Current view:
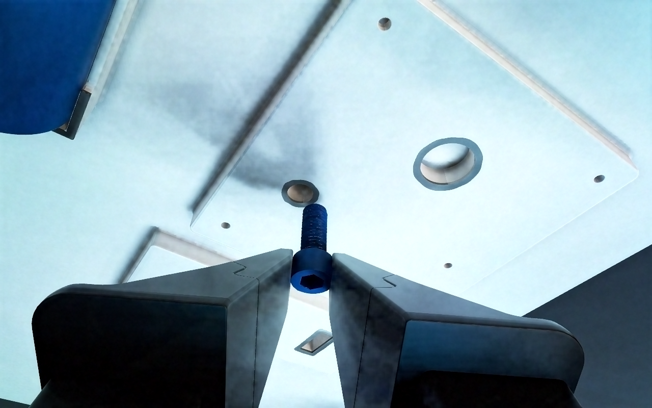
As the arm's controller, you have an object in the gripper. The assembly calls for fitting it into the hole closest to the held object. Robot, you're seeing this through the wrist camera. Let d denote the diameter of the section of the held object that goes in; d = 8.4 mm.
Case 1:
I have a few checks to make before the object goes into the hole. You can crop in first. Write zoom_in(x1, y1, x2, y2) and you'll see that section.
zoom_in(240, 140, 380, 280)
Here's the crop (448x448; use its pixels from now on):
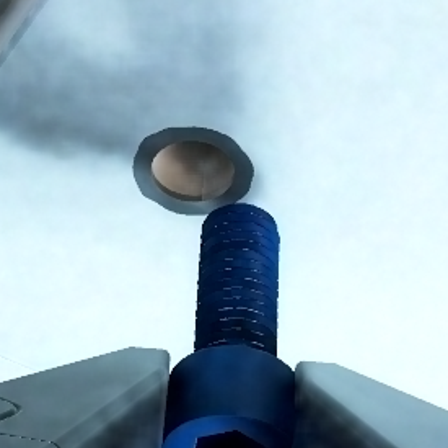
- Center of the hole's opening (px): (192, 171)
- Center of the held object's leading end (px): (240, 229)
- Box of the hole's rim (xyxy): [151, 140, 234, 201]
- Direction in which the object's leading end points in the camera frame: [0.02, -0.73, 0.68]
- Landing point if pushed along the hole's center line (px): (242, 194)
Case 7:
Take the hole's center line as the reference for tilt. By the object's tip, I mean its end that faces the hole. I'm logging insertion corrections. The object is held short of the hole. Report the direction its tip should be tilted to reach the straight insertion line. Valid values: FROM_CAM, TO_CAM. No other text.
FROM_CAM
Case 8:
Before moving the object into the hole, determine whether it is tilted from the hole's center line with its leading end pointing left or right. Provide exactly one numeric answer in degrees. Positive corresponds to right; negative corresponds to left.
0.8
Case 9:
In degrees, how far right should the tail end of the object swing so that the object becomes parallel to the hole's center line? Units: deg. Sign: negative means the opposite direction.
0.8
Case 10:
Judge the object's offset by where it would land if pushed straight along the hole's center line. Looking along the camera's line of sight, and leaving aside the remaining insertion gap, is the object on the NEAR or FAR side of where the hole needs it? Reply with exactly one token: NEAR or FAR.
FAR
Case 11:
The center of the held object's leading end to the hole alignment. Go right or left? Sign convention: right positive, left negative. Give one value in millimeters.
-5
